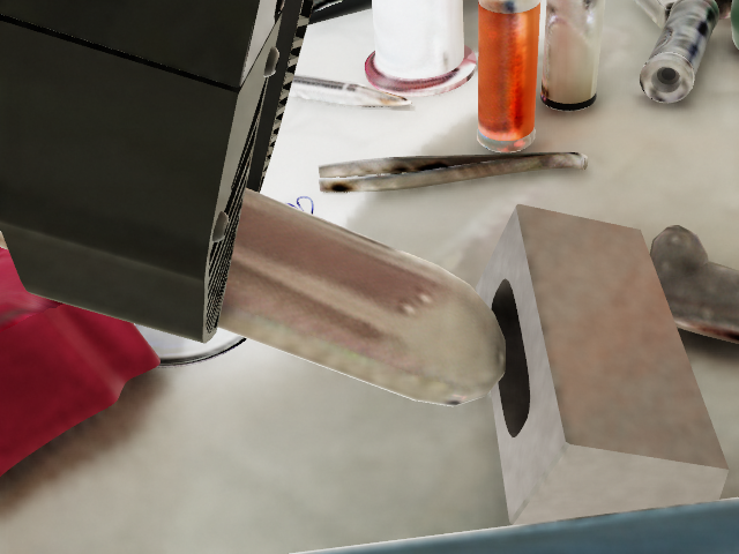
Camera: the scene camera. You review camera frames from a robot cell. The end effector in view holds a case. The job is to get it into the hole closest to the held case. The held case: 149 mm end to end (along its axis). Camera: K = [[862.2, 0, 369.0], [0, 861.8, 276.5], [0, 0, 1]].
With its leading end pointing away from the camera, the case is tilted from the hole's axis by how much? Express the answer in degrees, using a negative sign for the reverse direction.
1

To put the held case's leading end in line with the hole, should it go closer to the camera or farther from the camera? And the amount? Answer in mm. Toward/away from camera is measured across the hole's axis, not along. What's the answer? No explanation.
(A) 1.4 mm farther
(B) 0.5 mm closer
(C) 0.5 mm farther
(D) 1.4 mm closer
A

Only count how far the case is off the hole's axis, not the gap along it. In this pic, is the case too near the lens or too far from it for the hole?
Too near

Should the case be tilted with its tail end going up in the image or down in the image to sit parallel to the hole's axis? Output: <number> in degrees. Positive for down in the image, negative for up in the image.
11
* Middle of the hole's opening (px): (508, 353)
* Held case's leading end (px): (502, 358)
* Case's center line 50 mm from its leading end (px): (263, 265)
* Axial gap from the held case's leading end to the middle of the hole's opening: 1.7 mm
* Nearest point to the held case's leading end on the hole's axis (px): (500, 352)
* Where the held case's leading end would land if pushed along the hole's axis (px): (510, 359)
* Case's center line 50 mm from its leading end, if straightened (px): (249, 313)
